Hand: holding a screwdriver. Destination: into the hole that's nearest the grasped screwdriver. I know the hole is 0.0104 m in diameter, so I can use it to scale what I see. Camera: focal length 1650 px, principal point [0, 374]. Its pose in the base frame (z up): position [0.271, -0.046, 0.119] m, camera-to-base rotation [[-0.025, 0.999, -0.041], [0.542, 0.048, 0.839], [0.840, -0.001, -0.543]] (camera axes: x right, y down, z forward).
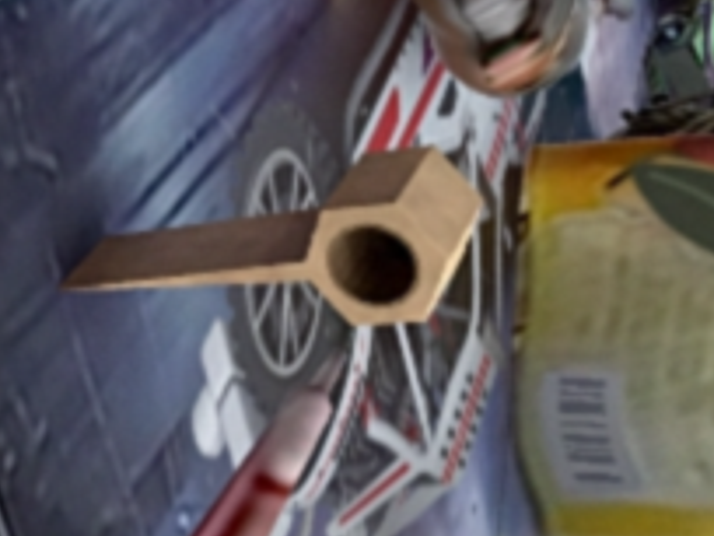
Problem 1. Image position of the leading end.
[341, 351]
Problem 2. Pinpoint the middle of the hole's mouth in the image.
[373, 266]
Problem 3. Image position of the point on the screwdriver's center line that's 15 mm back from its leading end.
[298, 425]
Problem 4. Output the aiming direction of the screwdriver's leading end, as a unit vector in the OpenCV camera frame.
[0.45, -0.52, 0.73]
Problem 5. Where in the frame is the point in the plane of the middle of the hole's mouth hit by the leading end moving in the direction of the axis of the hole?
[396, 263]
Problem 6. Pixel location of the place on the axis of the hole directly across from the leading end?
[316, 354]
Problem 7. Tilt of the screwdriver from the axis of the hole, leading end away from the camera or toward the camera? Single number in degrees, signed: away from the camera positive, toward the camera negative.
0.4
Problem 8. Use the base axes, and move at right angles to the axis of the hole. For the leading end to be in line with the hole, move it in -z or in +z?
-z
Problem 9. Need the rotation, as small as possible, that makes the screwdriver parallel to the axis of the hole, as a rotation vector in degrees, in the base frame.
[1, 0, 0]
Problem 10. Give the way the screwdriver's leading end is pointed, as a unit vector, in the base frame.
[-0.56, 0.83, -0.02]
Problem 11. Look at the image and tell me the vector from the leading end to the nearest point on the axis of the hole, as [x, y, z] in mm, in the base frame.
[0.2, 0.1, -2.9]
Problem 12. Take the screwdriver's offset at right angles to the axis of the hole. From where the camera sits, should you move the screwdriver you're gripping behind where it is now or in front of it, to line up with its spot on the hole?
Behind
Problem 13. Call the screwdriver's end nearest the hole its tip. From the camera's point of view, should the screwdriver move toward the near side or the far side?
Toward the far side.
